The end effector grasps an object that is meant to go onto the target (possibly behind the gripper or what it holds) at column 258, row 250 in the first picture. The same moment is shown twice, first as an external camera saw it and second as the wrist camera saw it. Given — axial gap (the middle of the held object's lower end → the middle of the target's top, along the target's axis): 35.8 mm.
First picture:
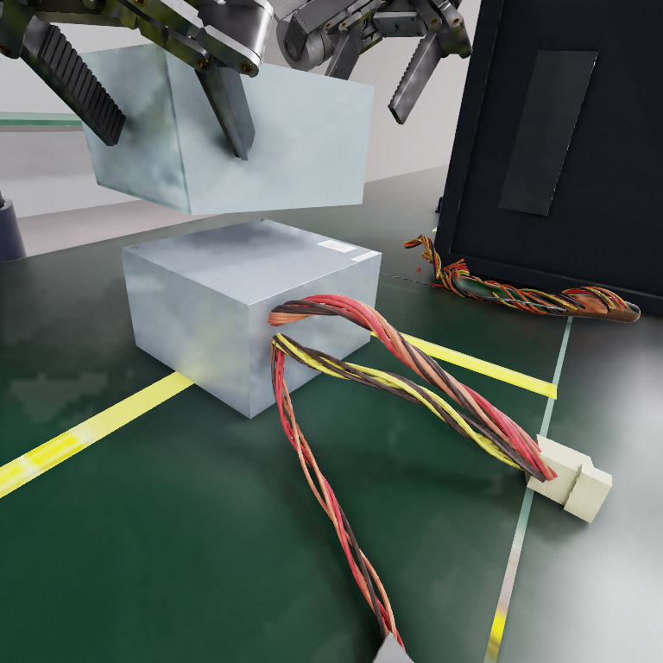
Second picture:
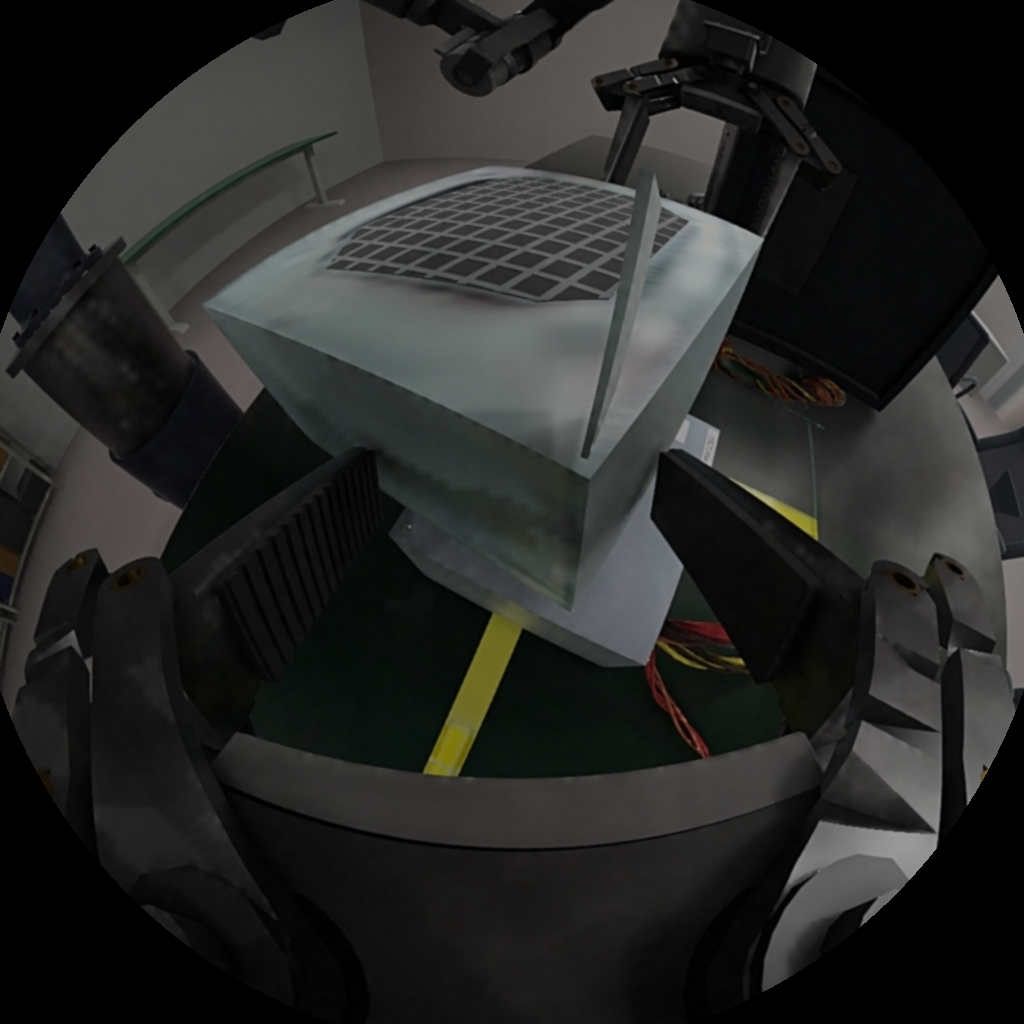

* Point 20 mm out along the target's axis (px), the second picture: (584, 452)
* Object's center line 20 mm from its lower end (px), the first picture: (231, 168)
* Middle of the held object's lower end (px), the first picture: (232, 194)

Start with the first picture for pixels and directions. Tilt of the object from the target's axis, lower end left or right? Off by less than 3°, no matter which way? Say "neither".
neither

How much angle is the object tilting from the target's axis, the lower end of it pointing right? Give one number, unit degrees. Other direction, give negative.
-0.8
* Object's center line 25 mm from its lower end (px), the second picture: (522, 350)

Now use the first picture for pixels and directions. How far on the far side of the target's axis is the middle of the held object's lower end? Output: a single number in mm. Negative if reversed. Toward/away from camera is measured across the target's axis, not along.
33.2

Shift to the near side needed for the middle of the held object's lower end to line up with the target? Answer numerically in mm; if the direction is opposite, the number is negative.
33.2
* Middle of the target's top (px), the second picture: (578, 473)

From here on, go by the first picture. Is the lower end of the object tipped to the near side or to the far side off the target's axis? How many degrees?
3.8° to the near side

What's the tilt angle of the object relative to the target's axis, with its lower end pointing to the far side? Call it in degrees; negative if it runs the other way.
-3.8

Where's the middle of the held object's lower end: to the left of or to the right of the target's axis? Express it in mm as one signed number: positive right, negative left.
-19.6

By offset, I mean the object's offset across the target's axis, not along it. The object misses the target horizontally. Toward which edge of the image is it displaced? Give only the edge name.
left
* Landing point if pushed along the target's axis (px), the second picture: (520, 434)
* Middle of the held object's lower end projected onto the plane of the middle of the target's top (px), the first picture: (233, 237)
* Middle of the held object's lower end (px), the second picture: (522, 391)

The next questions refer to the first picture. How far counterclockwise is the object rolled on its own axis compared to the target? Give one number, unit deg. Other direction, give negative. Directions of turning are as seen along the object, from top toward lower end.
-6.4
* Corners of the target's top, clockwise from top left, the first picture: (118, 247), (264, 218), (382, 252), (248, 305)
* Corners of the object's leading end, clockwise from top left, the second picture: (307, 437), (493, 286), (706, 372), (576, 619)
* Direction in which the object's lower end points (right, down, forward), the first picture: [-0.08, 0.91, 0.41]
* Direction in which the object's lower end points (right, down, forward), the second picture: [0.01, 0.46, 0.89]

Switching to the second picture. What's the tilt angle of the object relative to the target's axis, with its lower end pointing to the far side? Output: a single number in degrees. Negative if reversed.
-3.7
